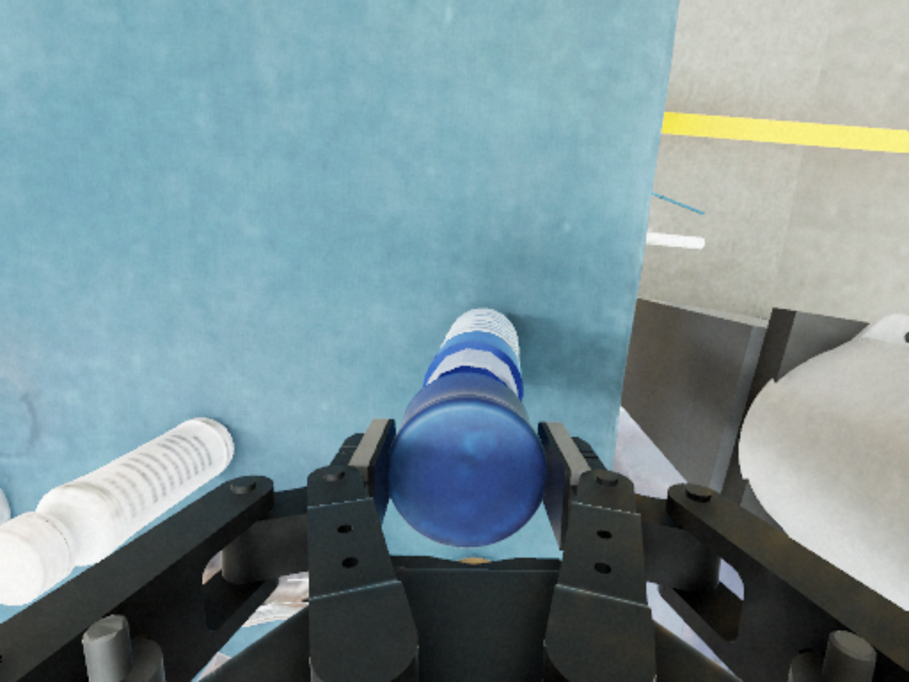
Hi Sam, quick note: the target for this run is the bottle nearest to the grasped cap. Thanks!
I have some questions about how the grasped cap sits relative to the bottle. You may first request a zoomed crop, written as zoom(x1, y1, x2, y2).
zoom(350, 310, 600, 560)
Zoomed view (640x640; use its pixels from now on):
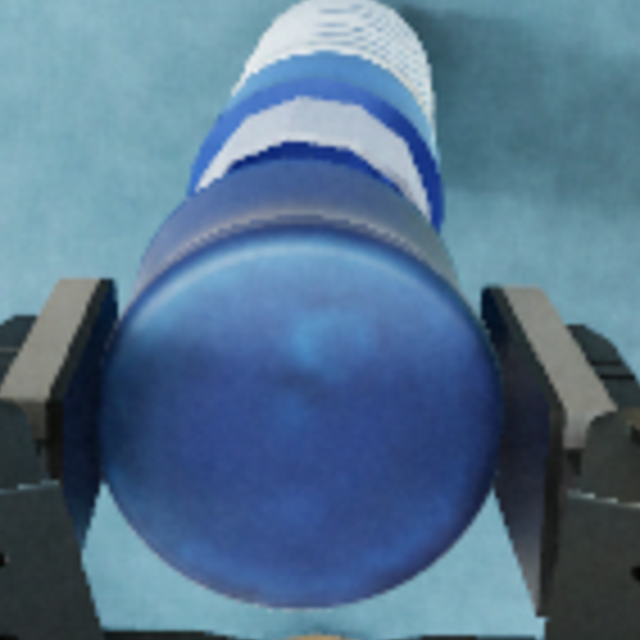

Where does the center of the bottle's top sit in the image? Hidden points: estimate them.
[303, 256]

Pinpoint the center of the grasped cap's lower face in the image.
[296, 317]

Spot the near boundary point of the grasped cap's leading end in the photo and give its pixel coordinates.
[329, 160]

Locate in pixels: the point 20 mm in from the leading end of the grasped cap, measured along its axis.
[298, 383]

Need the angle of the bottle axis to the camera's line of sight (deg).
18

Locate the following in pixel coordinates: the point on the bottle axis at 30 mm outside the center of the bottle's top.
[289, 327]

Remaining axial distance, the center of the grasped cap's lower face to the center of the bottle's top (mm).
17.3 mm

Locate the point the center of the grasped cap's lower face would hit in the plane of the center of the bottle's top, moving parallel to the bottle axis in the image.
[304, 277]

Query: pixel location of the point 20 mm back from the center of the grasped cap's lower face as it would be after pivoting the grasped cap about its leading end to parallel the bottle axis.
[285, 375]

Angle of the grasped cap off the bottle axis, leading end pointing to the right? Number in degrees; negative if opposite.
-5

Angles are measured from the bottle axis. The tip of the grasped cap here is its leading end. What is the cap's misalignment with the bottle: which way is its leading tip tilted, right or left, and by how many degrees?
Left, 5 degrees

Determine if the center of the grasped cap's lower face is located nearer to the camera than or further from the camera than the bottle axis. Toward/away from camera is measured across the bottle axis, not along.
further

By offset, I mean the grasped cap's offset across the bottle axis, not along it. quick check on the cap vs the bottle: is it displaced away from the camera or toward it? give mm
away from the camera, 3.3 mm

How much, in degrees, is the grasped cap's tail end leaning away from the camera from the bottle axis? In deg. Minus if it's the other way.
2

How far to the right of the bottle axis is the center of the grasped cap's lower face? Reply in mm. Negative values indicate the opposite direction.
0.7

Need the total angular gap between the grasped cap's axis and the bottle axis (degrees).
5
